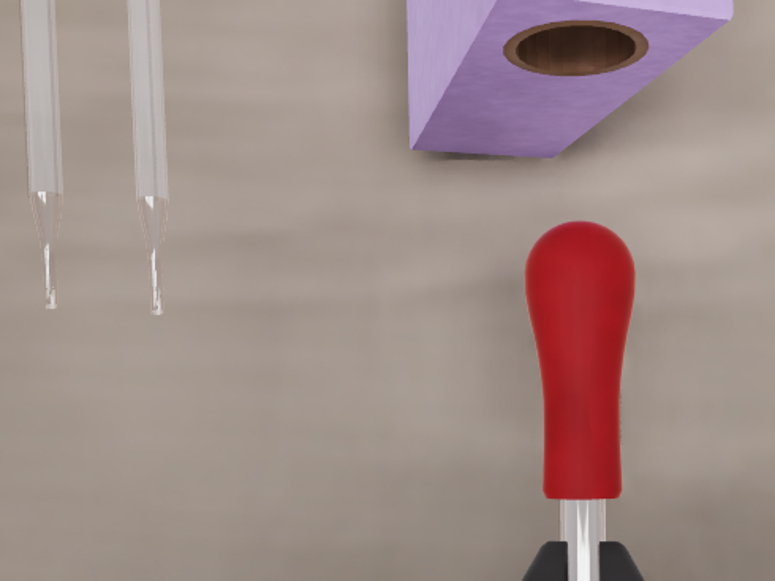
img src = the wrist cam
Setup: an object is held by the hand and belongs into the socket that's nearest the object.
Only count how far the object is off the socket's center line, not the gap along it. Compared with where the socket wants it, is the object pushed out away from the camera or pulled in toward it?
Pushed out
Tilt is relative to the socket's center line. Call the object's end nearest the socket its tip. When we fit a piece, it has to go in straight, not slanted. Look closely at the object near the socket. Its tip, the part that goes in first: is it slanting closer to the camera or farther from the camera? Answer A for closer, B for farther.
B
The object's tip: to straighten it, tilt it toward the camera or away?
Toward, by 7°.
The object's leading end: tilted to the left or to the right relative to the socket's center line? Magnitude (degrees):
0 degrees
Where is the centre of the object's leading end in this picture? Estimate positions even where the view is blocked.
(579, 222)
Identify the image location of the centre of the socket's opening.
(575, 50)
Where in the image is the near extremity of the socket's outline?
(575, 25)
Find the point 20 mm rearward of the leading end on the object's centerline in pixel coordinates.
(581, 365)
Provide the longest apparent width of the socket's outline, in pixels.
121
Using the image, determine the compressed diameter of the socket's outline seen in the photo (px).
47
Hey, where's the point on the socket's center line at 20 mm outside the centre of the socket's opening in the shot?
(579, 199)
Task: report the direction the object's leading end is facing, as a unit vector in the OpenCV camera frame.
[-0.01, -0.99, 0.14]
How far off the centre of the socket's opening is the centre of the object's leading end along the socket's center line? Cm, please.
2.23 cm
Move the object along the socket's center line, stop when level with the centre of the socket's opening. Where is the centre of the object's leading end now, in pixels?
(575, 63)
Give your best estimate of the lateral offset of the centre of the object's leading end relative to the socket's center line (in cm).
0.47
